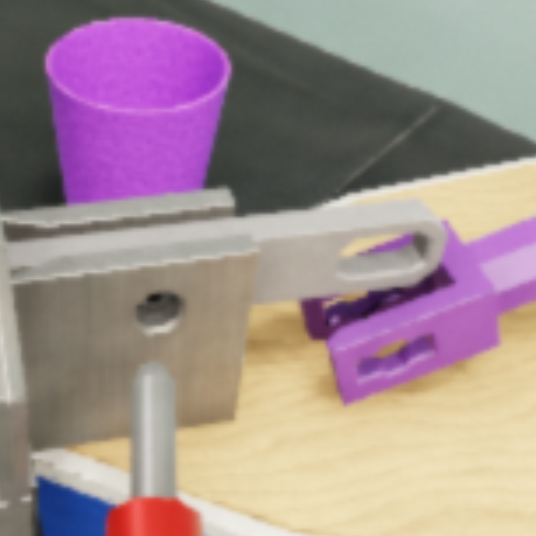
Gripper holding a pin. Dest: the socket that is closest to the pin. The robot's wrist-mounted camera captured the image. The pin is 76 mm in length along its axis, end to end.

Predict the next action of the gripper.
Tilt the pin's rear end 14° right and 2° closer to the camera, pivoting on its leading end. Move the pin 4.9 mm right and 4.2 mm farther from the camera. Then push it straight in.
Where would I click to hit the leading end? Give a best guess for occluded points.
[152, 367]
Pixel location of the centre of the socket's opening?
[160, 312]
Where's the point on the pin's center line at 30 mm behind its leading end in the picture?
[153, 504]
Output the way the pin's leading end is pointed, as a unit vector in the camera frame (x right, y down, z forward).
[0.00, -0.75, 0.66]
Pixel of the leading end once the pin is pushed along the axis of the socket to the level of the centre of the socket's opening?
[132, 306]
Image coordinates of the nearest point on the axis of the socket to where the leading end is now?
[181, 373]
